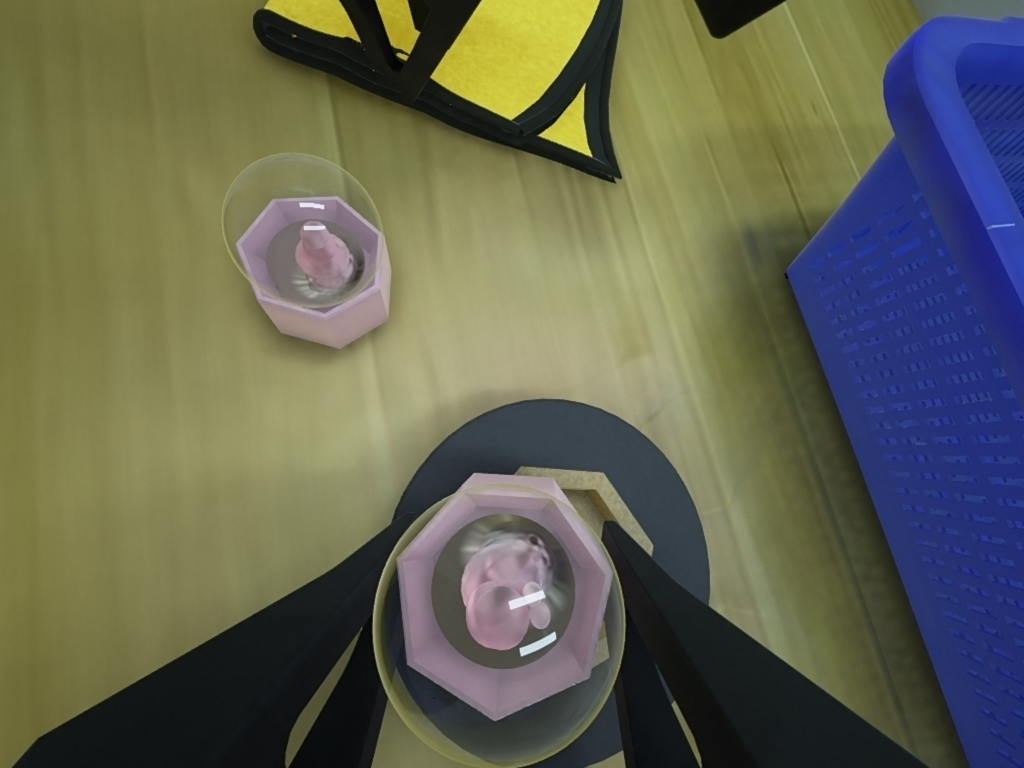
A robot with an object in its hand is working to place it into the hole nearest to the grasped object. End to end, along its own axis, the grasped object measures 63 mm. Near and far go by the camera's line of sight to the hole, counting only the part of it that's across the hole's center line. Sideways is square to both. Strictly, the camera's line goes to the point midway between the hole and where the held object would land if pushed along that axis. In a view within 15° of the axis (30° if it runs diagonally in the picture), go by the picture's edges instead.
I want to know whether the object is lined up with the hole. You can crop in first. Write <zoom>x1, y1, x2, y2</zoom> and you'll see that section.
<zoom>190, 228, 730, 768</zoom>
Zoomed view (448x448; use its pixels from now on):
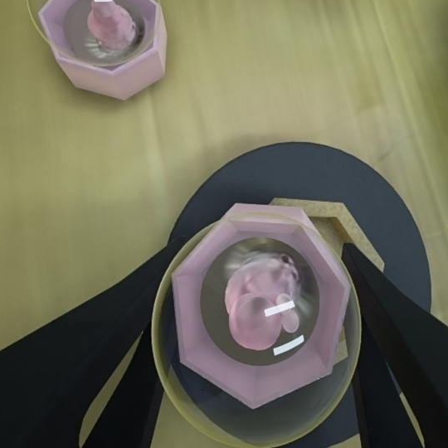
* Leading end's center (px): (264, 276)
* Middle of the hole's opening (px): (307, 281)
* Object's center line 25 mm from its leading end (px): (261, 293)
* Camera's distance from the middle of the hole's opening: 14.6 cm
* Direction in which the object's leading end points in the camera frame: [0.02, 0.22, 0.98]
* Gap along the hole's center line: 10.6 mm
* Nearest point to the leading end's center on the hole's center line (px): (318, 285)
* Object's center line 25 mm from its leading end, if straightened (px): (286, 288)
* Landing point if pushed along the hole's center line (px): (257, 272)

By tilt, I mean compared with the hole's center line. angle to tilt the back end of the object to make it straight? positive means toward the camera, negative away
-13.0°

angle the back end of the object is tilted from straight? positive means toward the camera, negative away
+13.0°

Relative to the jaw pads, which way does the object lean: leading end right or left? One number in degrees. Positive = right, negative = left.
-0.1

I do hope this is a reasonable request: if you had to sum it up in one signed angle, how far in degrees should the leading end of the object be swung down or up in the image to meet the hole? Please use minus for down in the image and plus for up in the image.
-8.1°

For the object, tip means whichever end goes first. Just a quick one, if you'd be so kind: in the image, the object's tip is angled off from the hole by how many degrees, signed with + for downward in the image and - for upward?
-8.1°

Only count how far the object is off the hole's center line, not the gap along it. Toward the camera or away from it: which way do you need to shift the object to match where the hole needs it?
Away
